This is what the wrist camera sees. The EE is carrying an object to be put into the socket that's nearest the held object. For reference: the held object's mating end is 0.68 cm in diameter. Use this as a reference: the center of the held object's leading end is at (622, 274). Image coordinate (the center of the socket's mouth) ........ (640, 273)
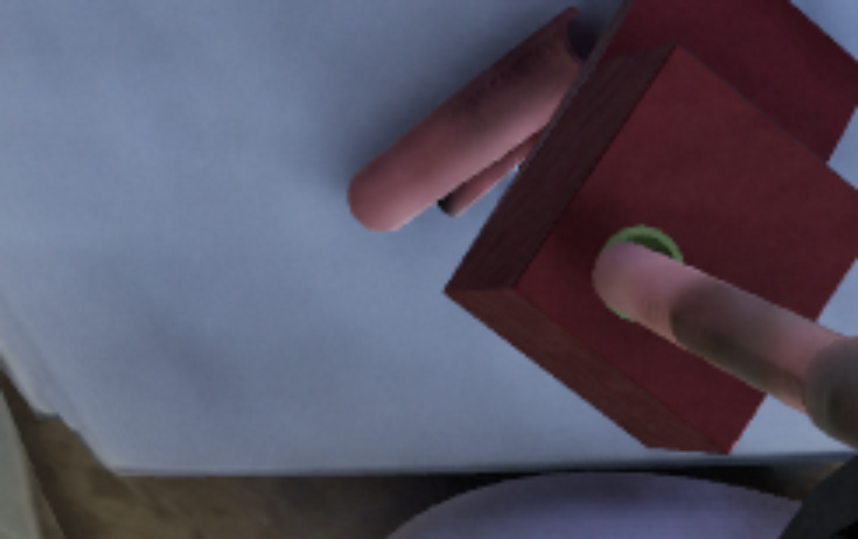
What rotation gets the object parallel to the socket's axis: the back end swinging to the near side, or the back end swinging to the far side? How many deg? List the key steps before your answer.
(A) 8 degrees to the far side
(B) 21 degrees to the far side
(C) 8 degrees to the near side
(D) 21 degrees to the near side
Leading end at (622, 274)
50 mm back along its center line: (767, 346)
If it were straight, that would be at (840, 259)
The difference has a component of 73.5 px to the near side
At about 10.81 px/mm, that's 73.5 / 10.81 = 6.8 mm
Its back end leans asin(6.8 / 50) = 8° that way, so its leading end points to the far side
=> A
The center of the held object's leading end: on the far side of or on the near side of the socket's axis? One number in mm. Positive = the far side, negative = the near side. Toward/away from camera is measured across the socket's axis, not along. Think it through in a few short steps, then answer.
Leading end at (622, 274), socket at (640, 273)
Gap along the axis ≈ 3.0 mm
Pushed straight in, it lands at (611, 274)
Its miss has a component of 29.0 px to the near side
Scale that way ≈ 9.1 px/mm
Offset = 29.0 / 9.1 = 3.2 mm
=> -3.2
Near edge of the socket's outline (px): (603, 276)
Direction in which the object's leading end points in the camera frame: [-0.19, -0.20, 0.96]
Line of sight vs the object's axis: 16 degrees
